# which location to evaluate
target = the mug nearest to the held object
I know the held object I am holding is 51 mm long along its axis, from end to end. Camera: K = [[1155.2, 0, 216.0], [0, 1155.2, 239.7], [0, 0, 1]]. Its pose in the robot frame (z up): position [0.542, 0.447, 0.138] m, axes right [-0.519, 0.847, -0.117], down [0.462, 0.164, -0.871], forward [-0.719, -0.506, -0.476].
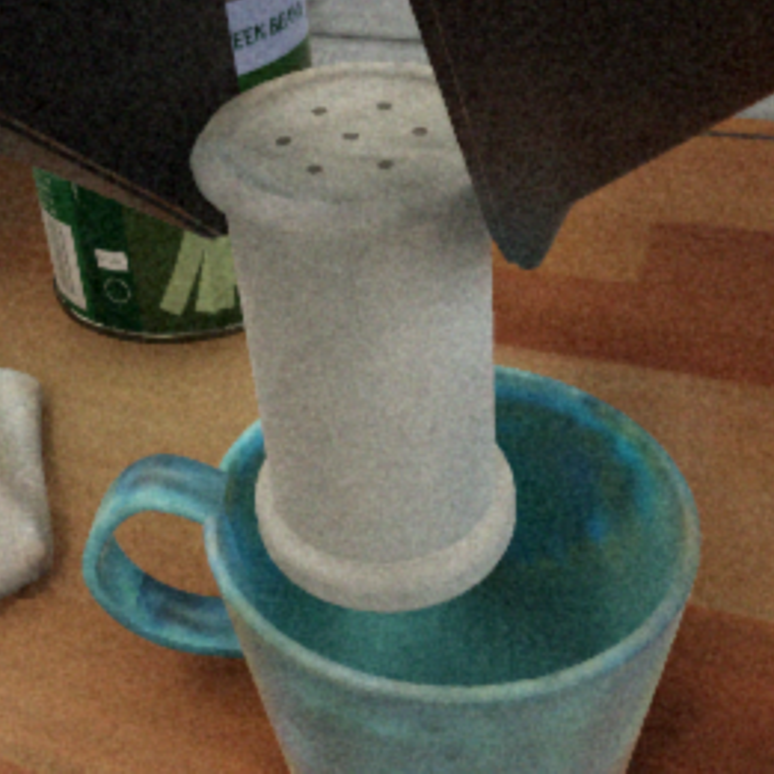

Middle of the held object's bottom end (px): [384, 511]
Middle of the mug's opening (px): [441, 497]
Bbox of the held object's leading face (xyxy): [259, 423, 515, 616]
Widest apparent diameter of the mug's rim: 466 px
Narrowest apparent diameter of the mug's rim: 316 px
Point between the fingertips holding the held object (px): [361, 190]
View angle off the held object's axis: 42.4°
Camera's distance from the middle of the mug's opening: 14.7 cm
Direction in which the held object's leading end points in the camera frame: [0.14, 0.82, 0.55]
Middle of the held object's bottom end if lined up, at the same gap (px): [440, 473]
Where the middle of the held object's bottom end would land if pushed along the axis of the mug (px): [386, 535]
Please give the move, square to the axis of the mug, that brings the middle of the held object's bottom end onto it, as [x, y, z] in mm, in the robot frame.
[-8.7, 3.4, 0.0]
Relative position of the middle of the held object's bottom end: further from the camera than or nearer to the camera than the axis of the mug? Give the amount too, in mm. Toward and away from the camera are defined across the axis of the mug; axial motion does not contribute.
6.5 mm nearer
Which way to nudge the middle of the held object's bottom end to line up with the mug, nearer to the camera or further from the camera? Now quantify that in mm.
6.5 mm further
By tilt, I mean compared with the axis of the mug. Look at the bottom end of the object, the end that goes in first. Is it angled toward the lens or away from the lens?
away
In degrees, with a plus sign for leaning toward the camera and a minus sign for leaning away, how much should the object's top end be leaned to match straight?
-5.3°
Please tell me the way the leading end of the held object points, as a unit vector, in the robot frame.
[-0.09, -0.02, -1.00]
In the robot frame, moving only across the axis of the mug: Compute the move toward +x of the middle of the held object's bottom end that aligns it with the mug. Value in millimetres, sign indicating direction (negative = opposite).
-8.7
